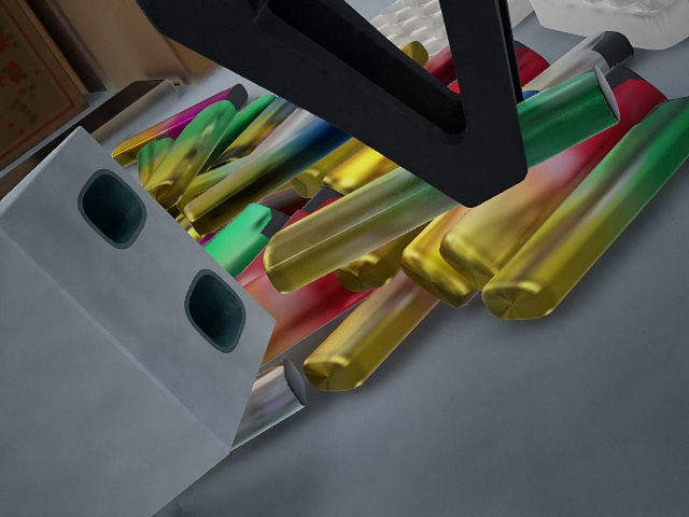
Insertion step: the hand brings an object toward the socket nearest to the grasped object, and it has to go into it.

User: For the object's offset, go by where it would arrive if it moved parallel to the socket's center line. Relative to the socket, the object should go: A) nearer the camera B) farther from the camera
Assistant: A
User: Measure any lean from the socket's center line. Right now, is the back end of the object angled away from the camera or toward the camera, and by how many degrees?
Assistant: Away from the camera, 4 degrees
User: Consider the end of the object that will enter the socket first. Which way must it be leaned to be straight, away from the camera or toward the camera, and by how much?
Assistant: Away from the camera, 4°
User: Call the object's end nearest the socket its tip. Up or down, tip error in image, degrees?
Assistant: Up 12°
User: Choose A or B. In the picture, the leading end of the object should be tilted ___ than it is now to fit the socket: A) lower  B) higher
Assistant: A
